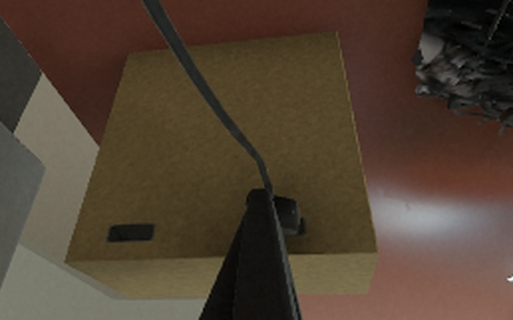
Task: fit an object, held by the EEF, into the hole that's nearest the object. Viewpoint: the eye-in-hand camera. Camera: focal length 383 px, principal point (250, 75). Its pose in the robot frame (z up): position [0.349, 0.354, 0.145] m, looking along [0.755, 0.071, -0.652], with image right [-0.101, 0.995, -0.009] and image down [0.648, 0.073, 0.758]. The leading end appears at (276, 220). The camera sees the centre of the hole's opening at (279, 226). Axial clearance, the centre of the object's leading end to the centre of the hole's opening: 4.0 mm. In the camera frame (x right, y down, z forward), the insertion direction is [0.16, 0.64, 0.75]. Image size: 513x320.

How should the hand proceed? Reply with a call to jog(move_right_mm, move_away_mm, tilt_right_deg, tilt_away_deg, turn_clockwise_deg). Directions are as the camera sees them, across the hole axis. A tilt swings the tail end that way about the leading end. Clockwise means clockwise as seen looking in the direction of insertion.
jog(0.1, -0.1, 1, 0, -15)
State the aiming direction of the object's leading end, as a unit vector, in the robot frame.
[0.96, 0.27, -0.01]
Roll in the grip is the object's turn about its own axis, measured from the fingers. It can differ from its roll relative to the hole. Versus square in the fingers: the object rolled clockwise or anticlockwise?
Clockwise
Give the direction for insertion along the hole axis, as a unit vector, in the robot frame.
[0.97, 0.26, 0.00]
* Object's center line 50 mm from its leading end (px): (229, 82)
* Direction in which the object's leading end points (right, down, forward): [0.17, 0.64, 0.75]
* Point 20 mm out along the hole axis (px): (268, 190)
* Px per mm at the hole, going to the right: 4.3
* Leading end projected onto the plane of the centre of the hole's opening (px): (278, 226)
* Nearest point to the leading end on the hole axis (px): (277, 220)
